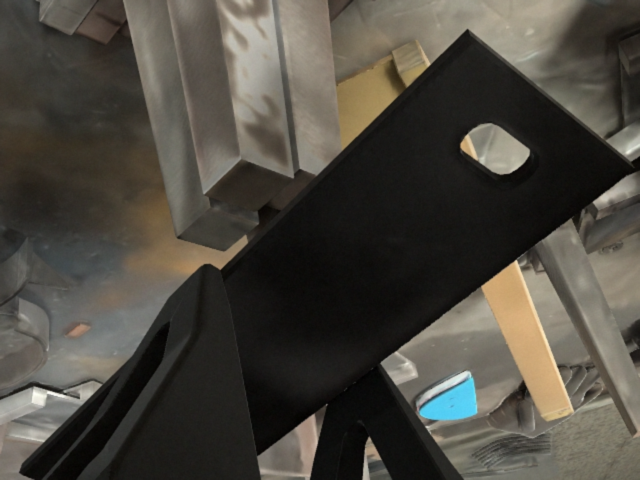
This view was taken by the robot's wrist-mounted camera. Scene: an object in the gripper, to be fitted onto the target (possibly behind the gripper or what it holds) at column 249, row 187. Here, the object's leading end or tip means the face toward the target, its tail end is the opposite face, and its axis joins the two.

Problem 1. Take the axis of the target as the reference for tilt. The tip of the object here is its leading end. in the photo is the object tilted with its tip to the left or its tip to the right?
right
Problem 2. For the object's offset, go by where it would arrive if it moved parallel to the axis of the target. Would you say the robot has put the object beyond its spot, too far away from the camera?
Yes
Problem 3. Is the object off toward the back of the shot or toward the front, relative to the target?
Toward the back
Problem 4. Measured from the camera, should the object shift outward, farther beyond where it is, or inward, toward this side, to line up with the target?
Inward
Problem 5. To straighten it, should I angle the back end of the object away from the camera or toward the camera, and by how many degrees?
Away from the camera, 19.8 degrees
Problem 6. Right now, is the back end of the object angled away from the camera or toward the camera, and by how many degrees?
Toward the camera, 19.8 degrees
